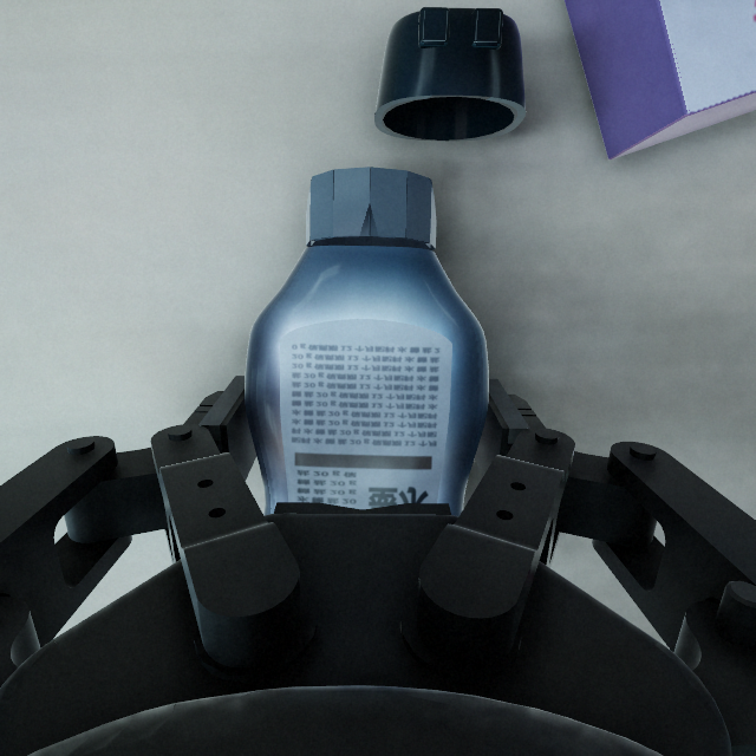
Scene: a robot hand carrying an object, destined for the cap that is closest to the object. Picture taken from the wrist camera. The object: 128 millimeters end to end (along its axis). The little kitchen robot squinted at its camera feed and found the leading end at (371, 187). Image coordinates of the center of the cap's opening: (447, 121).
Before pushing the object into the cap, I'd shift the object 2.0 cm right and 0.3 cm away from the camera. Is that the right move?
Not yet. Swing the object's rear end 5° away from the camera, pivoting on its leading end. Then make that move, and slide it straight in.
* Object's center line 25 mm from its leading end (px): (369, 280)
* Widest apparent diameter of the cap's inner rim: 131 px
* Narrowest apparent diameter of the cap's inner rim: 43 px
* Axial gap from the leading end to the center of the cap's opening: 1.8 cm
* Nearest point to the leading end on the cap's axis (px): (444, 190)
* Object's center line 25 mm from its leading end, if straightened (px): (370, 281)
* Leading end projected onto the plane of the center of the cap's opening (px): (373, 116)
